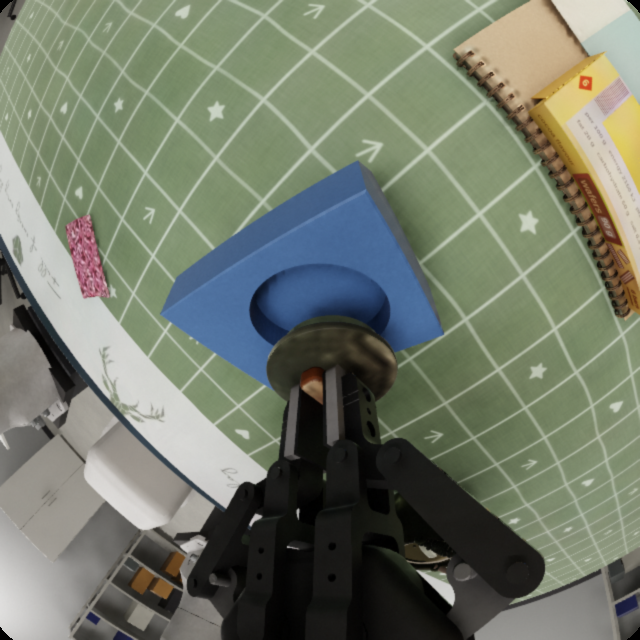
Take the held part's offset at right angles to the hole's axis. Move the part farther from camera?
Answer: No
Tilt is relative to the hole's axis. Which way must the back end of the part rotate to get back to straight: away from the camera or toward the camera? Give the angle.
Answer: Away from the camera, 11.0°
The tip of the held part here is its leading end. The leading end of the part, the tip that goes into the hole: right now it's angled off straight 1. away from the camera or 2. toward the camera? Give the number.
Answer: 1
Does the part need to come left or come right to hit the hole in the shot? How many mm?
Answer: Left, 5.4 mm
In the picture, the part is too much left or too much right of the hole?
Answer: Too much right
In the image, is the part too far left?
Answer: No
